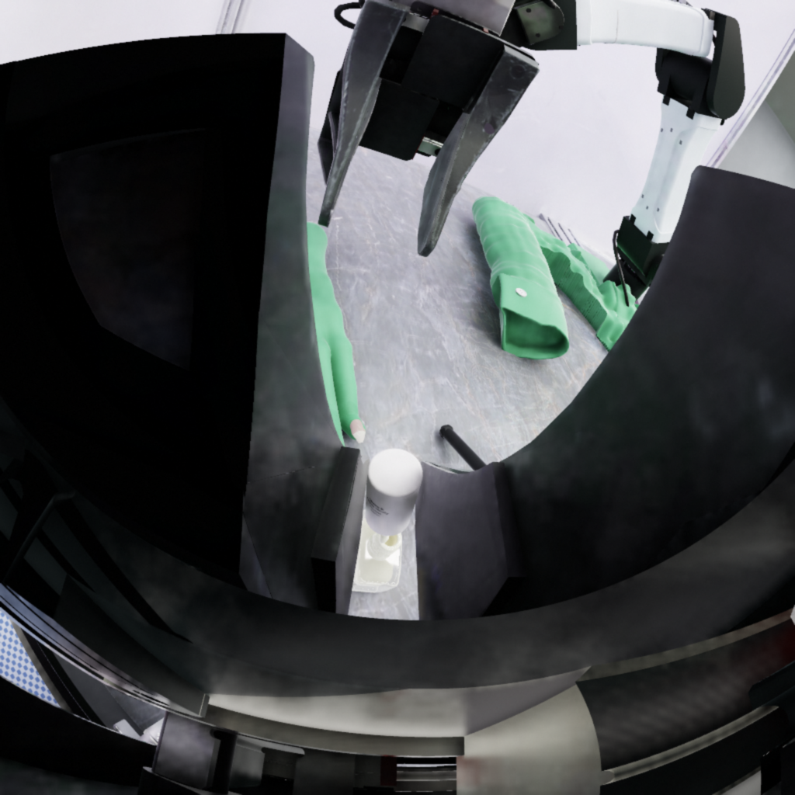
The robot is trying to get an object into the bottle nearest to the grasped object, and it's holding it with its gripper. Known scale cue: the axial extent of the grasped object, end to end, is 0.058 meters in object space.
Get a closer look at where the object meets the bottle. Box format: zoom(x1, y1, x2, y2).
zoom(350, 500, 450, 600)
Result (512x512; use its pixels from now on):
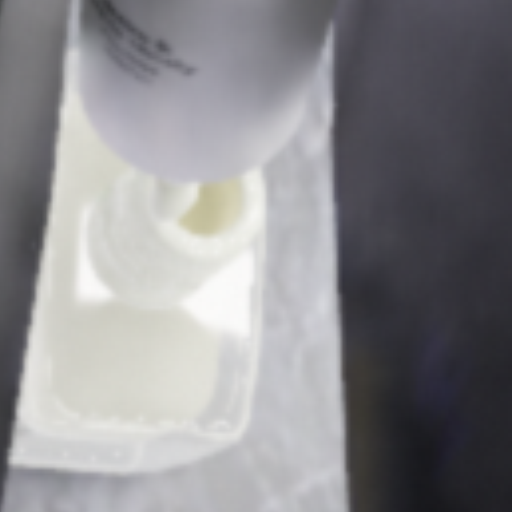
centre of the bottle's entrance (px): (206, 195)
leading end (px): (171, 209)
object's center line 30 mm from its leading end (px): (196, 60)
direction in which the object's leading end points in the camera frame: [-0.09, 0.65, 0.76]
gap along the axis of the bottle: 2 mm
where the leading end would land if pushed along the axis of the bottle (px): (164, 215)
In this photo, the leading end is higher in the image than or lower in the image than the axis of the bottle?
lower
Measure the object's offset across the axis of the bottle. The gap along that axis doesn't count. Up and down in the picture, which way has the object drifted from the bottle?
Down
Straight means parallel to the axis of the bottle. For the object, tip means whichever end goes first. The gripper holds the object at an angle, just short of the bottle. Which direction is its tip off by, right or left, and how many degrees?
Right, 16.2 degrees
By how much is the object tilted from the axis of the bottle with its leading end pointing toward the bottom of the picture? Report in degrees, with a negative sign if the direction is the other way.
1.7
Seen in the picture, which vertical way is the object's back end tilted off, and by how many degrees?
Up, 1.7°
